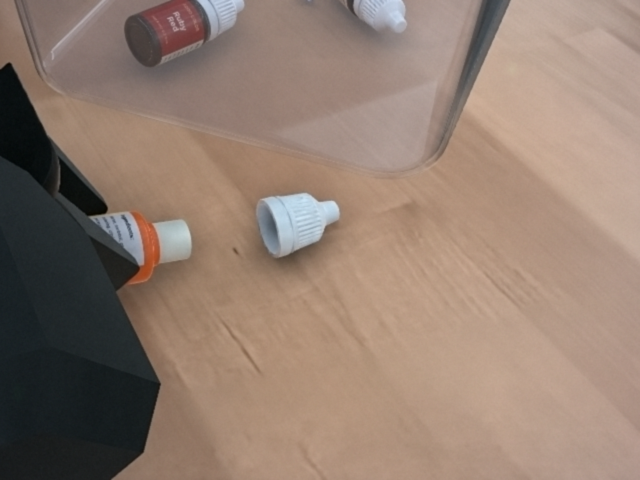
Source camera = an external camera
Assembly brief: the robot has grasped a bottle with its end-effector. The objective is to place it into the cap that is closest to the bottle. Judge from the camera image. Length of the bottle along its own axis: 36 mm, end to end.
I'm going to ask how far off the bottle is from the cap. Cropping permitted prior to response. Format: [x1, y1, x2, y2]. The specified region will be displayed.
[120, 90, 350, 320]
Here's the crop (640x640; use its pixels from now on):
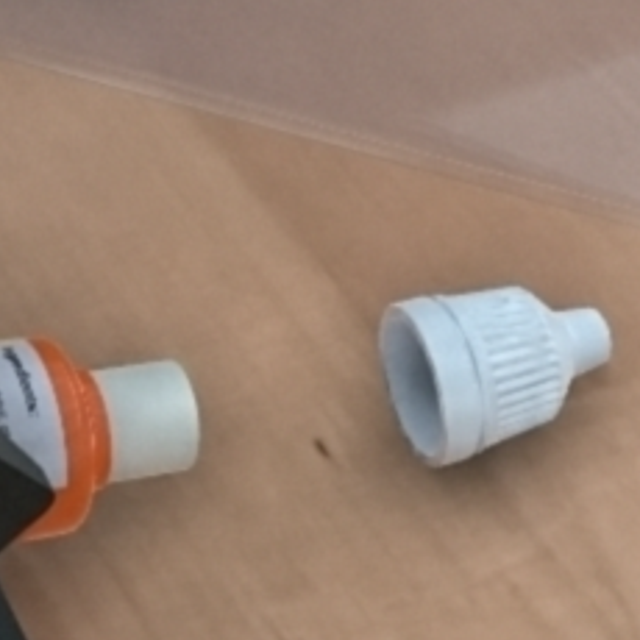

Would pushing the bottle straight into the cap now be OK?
Not yet. Tilt the bottle's back end 6 deg down in the image and 9 deg away from the camera, pivoting on its leading end. Shift the bottle 3.4 mm down in the image. Then slide it straight in.

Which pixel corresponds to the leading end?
[177, 415]

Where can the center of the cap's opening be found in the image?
[411, 386]

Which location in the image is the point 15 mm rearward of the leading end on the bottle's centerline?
[26, 438]

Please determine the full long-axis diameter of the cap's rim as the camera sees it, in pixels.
142 px

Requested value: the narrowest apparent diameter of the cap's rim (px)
45 px

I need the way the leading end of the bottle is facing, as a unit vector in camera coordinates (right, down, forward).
[0.85, -0.15, 0.51]

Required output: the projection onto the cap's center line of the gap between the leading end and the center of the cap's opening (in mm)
24.2 mm

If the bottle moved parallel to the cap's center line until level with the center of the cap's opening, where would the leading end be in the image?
[406, 353]

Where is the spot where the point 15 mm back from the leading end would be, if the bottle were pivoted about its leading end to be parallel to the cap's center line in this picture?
[25, 455]
